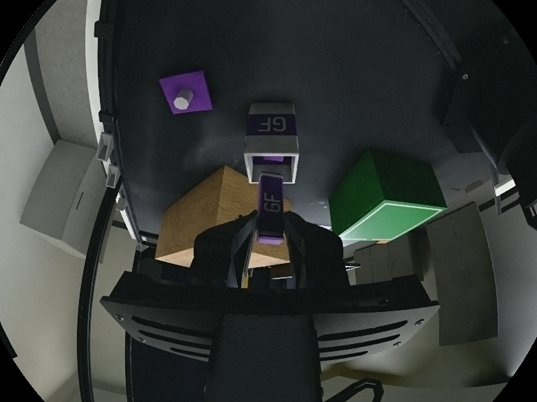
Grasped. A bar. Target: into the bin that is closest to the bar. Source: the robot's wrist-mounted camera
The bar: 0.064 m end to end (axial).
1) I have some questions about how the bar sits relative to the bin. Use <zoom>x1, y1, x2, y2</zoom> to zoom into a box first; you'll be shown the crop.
<zoom>210, 130, 350, 270</zoom>
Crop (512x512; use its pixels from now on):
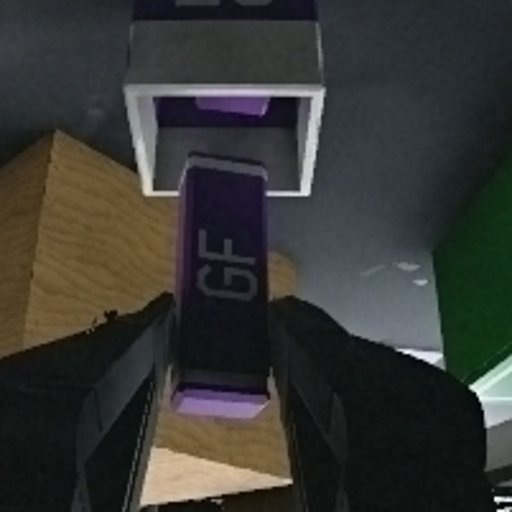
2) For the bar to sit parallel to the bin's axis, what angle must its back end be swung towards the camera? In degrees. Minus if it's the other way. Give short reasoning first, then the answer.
Leading end at (222, 166)
50 mm back along its center line: (220, 348)
If it were straight, that would be at (219, 351)
The difference has a component of 2.6 px nearer to the camera
At about 1.62 px/mm, that's 2.6 / 1.62 = 1.6 mm
Its back end leans asin(1.6 / 50) = 2° that way, so its leading end points further from the camera
So: -2
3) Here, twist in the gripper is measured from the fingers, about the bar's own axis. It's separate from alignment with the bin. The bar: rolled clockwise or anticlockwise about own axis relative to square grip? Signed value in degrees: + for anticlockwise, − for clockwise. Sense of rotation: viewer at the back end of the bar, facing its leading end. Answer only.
-14
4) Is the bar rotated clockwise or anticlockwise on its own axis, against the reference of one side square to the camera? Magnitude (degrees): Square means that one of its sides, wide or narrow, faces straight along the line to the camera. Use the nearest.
Clockwise, 13°
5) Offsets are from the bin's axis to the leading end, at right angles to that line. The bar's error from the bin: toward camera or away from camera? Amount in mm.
Toward camera, 7.5 mm.
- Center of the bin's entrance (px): (225, 147)
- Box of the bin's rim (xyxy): [135, 95, 312, 192]
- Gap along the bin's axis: 11.7 mm
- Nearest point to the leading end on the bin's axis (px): (224, 183)
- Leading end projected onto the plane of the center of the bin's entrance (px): (223, 130)
